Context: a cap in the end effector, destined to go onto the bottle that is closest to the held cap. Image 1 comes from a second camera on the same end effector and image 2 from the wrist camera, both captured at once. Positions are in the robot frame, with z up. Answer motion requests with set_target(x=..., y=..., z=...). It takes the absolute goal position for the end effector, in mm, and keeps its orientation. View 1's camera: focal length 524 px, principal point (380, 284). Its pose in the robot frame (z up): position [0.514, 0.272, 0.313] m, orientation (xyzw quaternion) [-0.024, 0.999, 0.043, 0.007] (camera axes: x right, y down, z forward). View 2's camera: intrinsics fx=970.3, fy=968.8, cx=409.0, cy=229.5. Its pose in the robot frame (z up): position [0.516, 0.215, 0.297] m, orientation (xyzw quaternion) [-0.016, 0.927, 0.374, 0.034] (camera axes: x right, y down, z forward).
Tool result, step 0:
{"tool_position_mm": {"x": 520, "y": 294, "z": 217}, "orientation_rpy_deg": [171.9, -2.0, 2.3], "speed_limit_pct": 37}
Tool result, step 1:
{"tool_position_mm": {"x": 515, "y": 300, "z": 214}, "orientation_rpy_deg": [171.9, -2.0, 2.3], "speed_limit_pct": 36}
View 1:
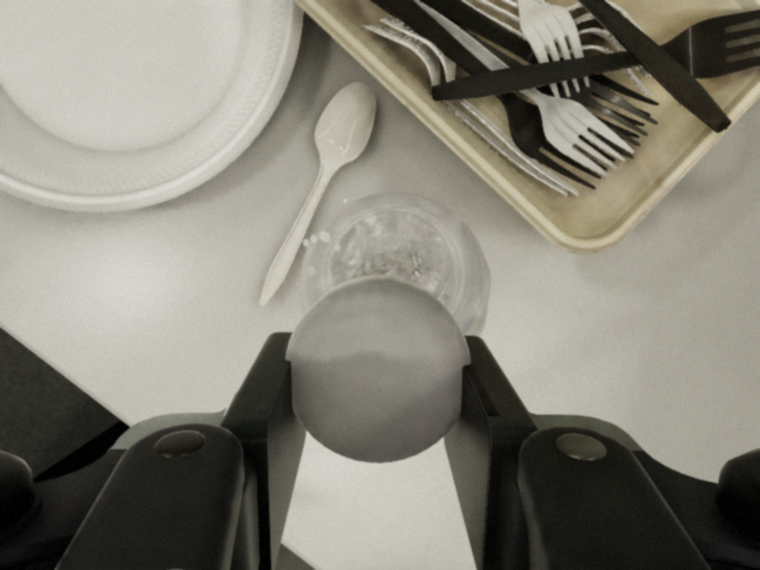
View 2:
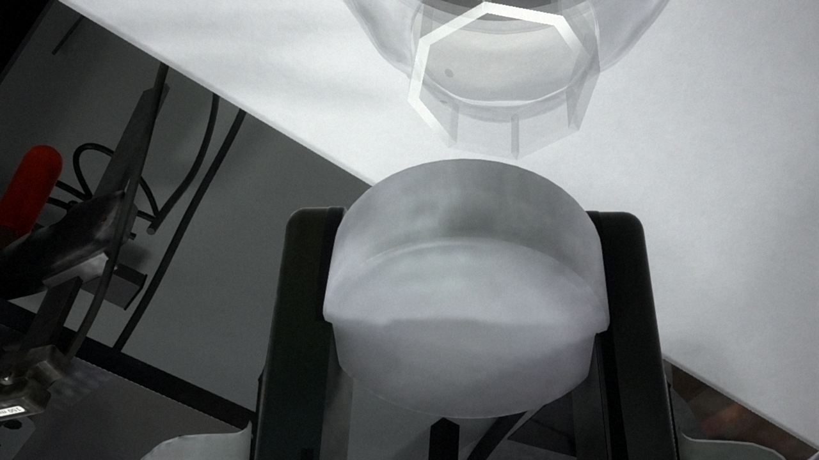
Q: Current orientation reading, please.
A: [171.9, -2.0, 2.3]
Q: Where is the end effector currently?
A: {"x": 515, "y": 300, "z": 214}
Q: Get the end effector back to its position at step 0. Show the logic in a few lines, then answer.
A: Now at {"x": 515, "y": 300, "z": 214}
Move by {"x": 5, "y": -6, "z": 3}
x: 515 + 5 = 520
y: 300 - 6 = 294
z: 214 + 3 = 217
So: set_target(x=520, y=294, z=217)
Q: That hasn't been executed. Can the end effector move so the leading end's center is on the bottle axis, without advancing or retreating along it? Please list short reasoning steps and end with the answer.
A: Now at {"x": 515, "y": 300, "z": 214}
Move by {"x": -4, "y": -6, "z": 0}
x: 515 - 4 = 511
y: 300 - 6 = 294
z: 214 + 0 = 214
So: set_target(x=511, y=294, z=214)
